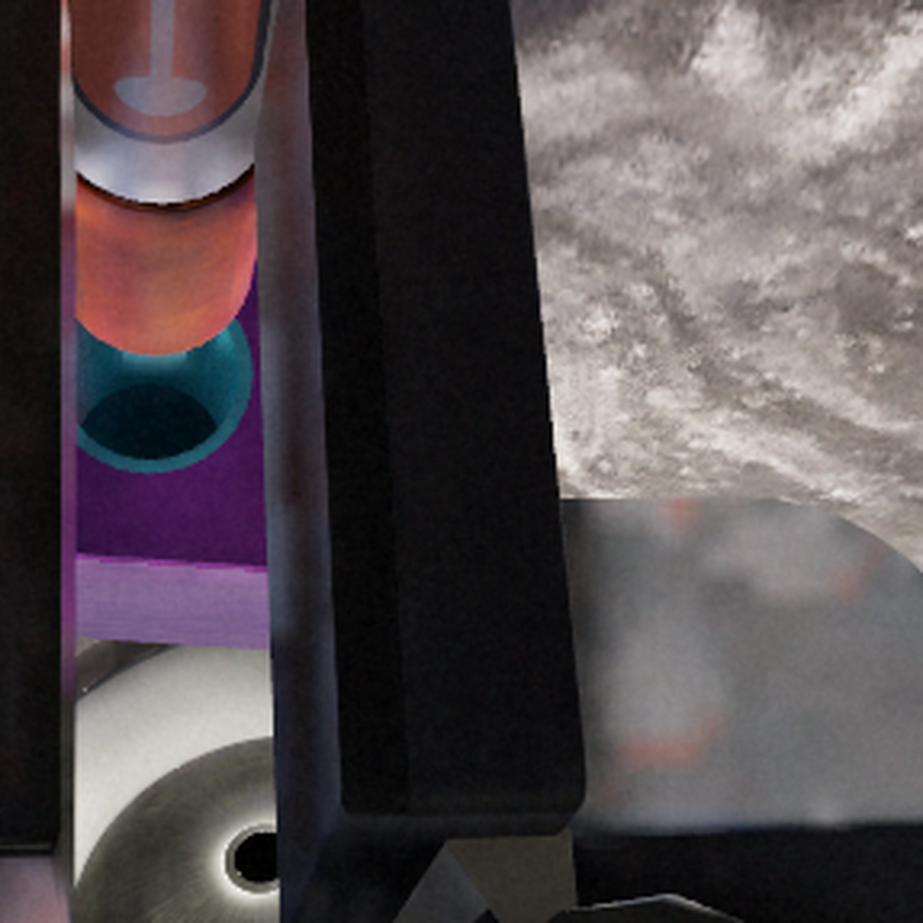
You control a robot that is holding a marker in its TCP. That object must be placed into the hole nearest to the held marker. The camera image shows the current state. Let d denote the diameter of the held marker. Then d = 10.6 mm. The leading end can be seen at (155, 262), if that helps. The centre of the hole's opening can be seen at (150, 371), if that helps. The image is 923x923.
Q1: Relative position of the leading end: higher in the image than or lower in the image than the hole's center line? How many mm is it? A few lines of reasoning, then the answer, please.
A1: Leading end at (155, 262), hole at (150, 371)
Gap along the axis ≈ 31.1 mm
Pushed straight in, it lands at (152, 402)
Its miss has a component of 30.7 px toward the bottom of the picture
Scale that way ≈ 15.06 px/mm
Offset = 30.7 / 15.06 = 2.0 mm
Answer: Lower, 2.0 mm
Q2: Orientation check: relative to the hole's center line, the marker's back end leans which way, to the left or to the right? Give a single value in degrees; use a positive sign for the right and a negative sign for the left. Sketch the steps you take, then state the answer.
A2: Leading end at (155, 262)
30 mm back along its center line: (163, 33)
If it were straight, that would be at (159, 41)
The difference has a component of 4.2 px to the right
At about 25.4 px/mm, that's 4.2 / 25.4 = 0.2 mm
Its back end leans asin(0.2 / 30) = 0° that way
Answer: 0
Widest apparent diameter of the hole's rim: 179 px
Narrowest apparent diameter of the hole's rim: 173 px
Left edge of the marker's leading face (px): (56, 261)
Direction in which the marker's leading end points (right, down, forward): [-0.03, 0.34, 0.94]
